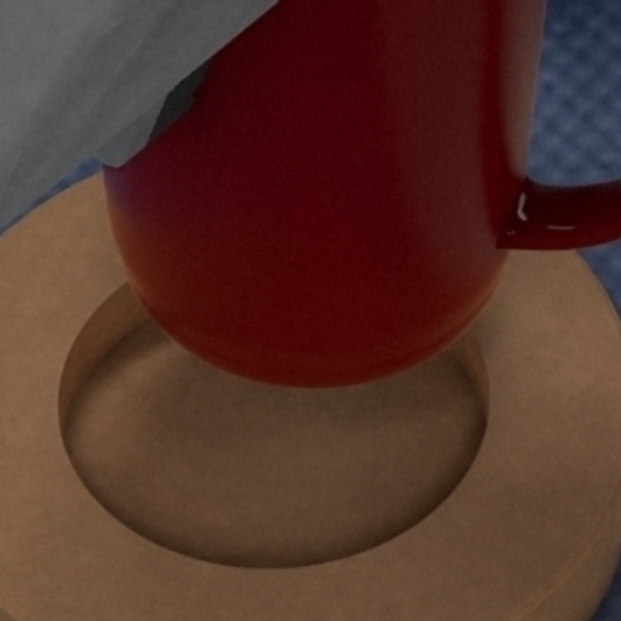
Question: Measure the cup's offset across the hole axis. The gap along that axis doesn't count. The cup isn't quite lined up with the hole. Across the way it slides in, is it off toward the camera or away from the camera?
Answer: away
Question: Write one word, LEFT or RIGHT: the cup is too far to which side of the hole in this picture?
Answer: RIGHT
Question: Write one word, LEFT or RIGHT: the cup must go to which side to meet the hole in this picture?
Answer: LEFT
